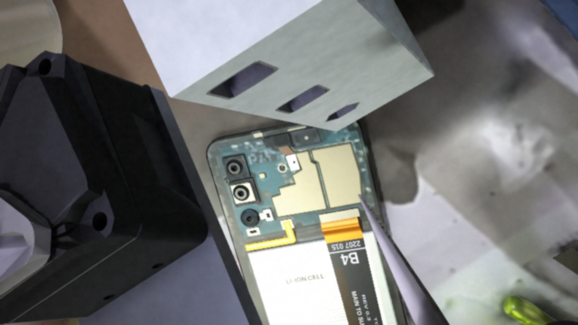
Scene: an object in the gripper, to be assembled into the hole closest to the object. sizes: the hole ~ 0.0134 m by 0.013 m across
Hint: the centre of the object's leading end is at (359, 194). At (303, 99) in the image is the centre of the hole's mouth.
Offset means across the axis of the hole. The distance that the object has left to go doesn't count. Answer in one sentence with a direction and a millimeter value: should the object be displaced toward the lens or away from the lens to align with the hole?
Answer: It should be displaced 6.9 mm toward the lens.
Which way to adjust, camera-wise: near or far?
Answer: Near.
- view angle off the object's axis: 83°
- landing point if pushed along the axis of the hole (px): (311, 101)
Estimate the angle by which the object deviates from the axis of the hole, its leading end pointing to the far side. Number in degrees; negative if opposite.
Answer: 2
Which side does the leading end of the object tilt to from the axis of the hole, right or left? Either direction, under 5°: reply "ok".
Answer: ok
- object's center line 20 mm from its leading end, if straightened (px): (391, 256)
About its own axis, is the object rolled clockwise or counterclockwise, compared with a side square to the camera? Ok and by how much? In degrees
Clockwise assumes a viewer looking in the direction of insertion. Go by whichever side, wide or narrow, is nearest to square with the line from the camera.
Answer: counterclockwise, 7°
